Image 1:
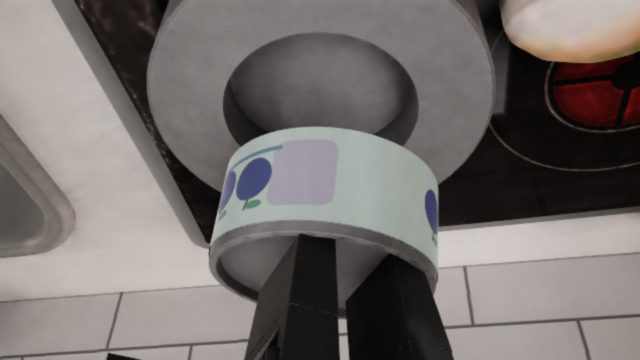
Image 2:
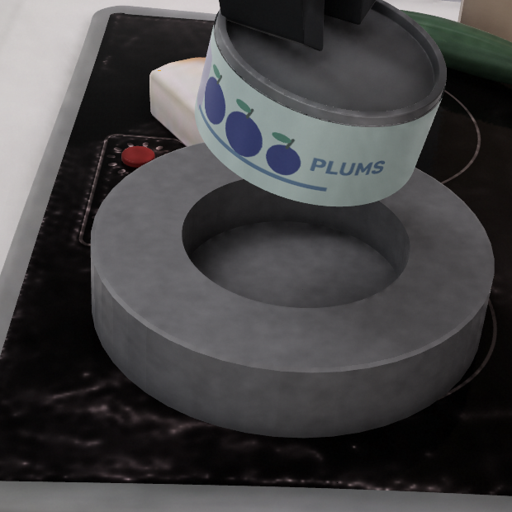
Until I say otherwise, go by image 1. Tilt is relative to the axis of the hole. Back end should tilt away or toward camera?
toward
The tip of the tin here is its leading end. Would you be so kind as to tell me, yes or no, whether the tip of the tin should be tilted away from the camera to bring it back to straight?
Yes
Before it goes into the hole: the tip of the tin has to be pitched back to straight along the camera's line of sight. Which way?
Away from the lens
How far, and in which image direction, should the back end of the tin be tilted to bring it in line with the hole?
5° to the right
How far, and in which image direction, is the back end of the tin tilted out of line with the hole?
5° to the left
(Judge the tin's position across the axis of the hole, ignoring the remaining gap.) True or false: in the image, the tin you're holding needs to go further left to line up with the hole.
True
